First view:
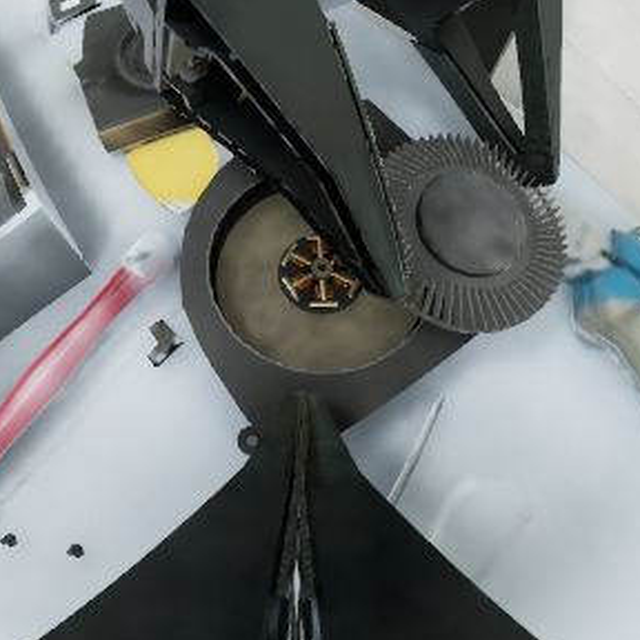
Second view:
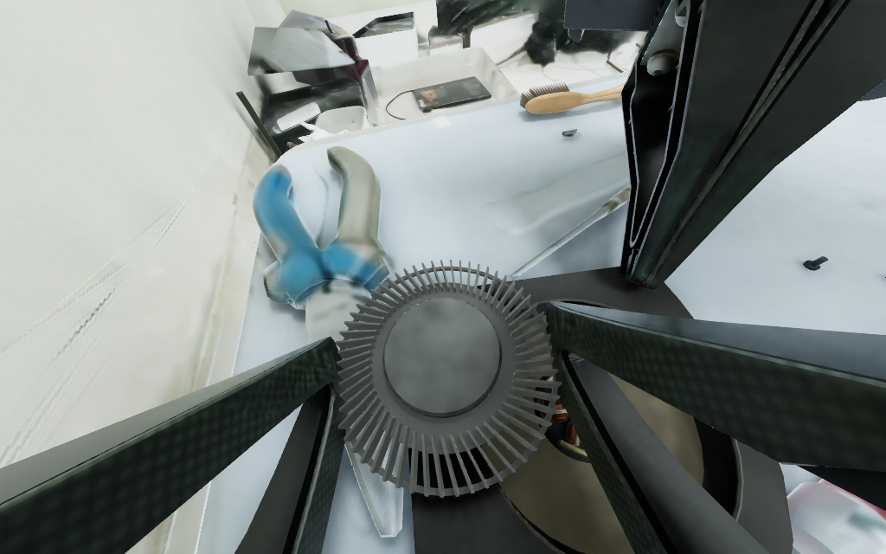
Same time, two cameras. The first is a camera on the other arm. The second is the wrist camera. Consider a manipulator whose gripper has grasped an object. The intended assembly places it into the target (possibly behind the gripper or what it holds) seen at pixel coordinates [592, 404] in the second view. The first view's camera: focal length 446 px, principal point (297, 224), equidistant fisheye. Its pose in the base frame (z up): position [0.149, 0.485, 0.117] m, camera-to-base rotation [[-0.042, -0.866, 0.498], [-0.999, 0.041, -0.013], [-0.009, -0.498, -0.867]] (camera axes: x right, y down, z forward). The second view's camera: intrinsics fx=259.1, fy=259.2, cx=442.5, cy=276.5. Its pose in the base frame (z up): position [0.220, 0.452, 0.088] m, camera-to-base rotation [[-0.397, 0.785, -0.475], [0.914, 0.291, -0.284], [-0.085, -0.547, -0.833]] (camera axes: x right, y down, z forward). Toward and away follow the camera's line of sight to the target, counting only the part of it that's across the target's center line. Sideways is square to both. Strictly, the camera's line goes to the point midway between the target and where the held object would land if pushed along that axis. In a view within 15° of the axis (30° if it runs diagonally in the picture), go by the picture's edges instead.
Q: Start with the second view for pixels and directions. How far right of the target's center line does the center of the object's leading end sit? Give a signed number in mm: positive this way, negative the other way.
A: -37.9
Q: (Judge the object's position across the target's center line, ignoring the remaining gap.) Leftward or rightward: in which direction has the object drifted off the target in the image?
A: Leftward
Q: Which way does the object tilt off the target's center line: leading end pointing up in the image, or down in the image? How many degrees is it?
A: down, 1 degree
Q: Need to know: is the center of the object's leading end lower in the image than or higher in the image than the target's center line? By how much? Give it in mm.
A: higher, 12.1 mm
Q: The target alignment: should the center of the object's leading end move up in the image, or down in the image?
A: down
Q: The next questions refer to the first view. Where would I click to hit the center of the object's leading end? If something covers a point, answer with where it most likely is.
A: (467, 227)
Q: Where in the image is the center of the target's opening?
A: (323, 257)
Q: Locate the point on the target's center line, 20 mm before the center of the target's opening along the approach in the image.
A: (326, 219)
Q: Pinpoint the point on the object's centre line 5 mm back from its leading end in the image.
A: (474, 218)
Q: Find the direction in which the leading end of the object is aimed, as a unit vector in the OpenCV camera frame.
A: [-0.01, 0.49, 0.87]
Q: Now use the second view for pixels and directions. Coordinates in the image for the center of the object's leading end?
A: (443, 355)
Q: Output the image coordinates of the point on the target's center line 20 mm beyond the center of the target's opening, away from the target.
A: (633, 390)
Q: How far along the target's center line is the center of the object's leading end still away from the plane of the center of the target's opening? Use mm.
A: 5.5 mm
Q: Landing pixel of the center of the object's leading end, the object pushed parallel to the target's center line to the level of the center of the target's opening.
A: (444, 360)
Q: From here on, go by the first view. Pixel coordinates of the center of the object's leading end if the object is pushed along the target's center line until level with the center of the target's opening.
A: (461, 237)
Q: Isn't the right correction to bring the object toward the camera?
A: Yes
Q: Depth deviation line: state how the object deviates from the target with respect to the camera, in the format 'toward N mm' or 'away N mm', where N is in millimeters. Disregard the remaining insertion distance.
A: away 22.0 mm
